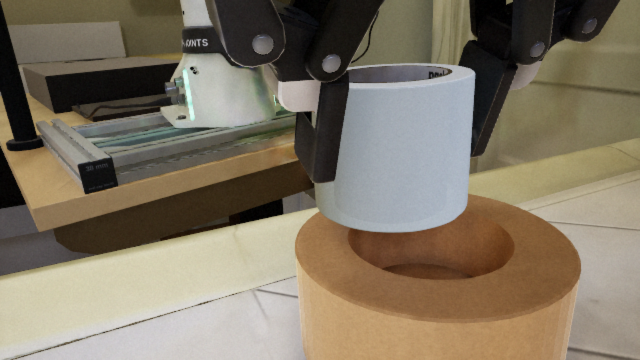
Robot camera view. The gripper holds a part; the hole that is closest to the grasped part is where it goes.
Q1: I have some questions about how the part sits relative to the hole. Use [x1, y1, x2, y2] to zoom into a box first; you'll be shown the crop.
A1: [240, 0, 600, 360]
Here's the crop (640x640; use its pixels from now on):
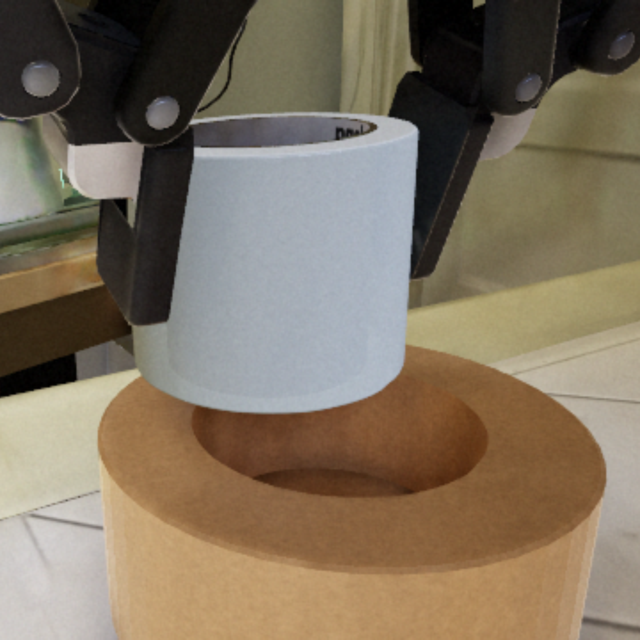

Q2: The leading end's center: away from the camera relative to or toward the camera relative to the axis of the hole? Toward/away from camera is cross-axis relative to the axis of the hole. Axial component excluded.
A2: Away

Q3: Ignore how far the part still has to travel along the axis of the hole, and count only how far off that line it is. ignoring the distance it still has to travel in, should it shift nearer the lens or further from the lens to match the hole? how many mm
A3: nearer the lens, 10.4 mm

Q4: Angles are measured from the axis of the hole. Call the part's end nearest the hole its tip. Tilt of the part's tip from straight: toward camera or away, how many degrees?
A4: Away, 2°

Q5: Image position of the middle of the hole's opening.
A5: (333, 419)

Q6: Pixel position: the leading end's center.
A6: (265, 353)

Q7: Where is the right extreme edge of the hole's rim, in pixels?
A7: (485, 426)

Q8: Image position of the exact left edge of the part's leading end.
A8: (137, 350)

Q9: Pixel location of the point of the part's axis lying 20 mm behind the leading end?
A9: (265, 265)

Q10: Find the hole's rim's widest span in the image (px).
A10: 297

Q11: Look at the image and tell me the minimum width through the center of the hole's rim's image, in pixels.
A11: 132

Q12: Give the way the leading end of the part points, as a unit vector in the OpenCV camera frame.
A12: [0.06, 0.93, 0.36]

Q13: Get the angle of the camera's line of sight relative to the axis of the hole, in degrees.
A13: 63

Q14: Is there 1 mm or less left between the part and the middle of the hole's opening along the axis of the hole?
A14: No

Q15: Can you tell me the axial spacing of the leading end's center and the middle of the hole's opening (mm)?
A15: 9.9

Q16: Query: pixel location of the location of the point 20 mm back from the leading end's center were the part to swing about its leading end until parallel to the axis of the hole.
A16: (266, 264)

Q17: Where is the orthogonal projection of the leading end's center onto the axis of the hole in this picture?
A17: (335, 375)

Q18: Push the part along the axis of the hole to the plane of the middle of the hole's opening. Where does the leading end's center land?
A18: (265, 394)
